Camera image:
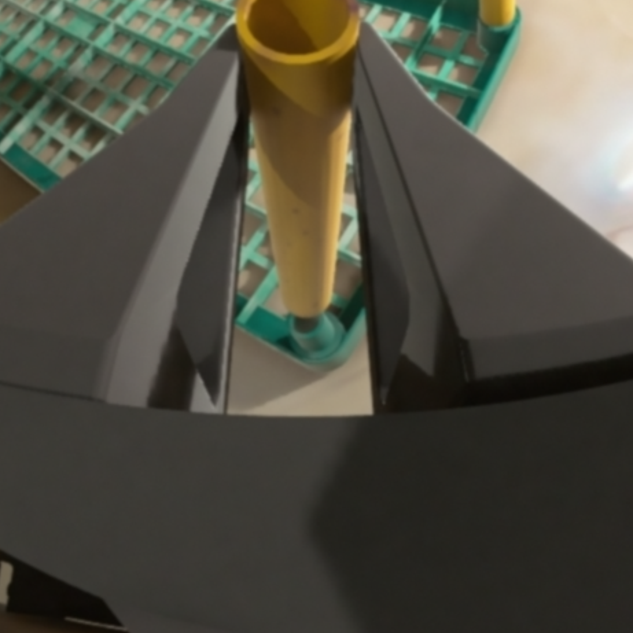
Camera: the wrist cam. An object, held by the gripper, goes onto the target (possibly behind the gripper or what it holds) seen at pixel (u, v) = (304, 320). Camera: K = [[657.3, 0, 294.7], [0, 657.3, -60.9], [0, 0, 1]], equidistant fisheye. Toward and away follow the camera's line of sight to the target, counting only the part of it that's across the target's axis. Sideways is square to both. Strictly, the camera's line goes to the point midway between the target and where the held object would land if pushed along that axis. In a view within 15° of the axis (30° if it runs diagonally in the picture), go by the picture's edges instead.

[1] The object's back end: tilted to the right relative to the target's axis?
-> yes
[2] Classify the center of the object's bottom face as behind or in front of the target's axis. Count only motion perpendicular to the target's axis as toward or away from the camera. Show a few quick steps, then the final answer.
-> Bottom at (306, 294), target at (304, 320)
Gap along the axis ≈ 11.5 mm
Pushed straight on, it lands at (311, 302)
Its miss has a component of 10.9 px away from the viewer
Scale that way ≈ 2.26 px/mm
Offset = 10.9 / 2.26 = 4.8 mm
Answer: behind
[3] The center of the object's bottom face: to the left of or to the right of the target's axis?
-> right
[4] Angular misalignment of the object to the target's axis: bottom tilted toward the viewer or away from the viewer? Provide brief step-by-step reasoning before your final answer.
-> Bottom at (306, 294)
50 mm back along its center line: (305, 257)
If it were straight, that would be at (275, 246)
The difference has a component of 24.2 px toward the viewer
At about 2.72 px/mm, that's 24.2 / 2.72 = 8.9 mm
Its back end leans asin(8.9 / 50) = 10° that way, so its bottom points away from the viewer
Answer: away
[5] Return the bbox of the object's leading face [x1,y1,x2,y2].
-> [281, 271, 331, 317]
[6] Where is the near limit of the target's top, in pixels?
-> (315, 334)
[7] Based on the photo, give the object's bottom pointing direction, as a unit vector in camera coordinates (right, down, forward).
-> [0.02, 0.71, 0.71]
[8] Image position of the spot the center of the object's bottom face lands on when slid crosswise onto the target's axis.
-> (298, 312)
